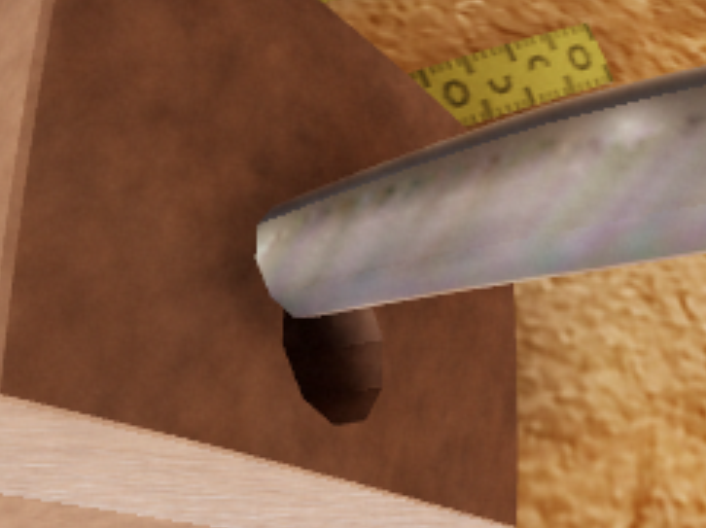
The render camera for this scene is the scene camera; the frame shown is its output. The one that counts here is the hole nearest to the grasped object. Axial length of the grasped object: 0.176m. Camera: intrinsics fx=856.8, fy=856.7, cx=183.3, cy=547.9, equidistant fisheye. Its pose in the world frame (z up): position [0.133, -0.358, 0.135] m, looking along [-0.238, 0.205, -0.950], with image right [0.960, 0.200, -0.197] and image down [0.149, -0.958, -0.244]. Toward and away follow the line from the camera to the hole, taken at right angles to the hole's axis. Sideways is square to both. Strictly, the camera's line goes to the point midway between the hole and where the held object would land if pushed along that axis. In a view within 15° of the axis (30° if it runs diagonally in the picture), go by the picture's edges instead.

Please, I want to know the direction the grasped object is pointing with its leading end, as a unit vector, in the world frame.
[-0.83, -0.01, -0.55]

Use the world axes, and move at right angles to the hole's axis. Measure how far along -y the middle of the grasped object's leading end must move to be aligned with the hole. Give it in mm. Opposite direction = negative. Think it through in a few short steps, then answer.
Move down in the image ≈ 7.8 mm, along [0.33, -0.80, -0.50]
Move farther from the camera ≈ 9.4 mm, along [0.44, 0.60, -0.67]
y: 7.8 × -0.8 + 9.4 × 0.6 = -0.6 mm
Answer: 0.6

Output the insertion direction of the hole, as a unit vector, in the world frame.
[-0.84, 0.00, -0.55]

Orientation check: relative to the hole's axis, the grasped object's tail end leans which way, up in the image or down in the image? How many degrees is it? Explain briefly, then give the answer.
Leading end at (294, 261)
20 mm back along its center line: (513, 202)
If it were straight, that would be at (513, 205)
The difference has a component of 2.5 px up in the image
At about 14.05 px/mm, that's 2.5 / 14.05 = 0.2 mm
Its tail end leans asin(0.2 / 20) = 1° that way, so its leading end points down in the image
Answer: Up, 1°

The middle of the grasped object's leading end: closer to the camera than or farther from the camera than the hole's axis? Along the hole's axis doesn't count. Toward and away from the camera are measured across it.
Closer

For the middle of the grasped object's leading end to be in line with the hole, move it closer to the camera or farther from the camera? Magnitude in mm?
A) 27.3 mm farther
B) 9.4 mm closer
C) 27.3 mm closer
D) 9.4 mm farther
D

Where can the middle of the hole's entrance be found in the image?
(337, 341)

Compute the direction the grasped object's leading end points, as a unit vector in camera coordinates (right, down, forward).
[-0.69, 0.02, 0.72]

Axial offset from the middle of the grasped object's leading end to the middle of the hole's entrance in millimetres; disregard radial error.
4.2 mm

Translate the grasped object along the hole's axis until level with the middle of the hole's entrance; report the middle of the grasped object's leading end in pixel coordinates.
(256, 272)
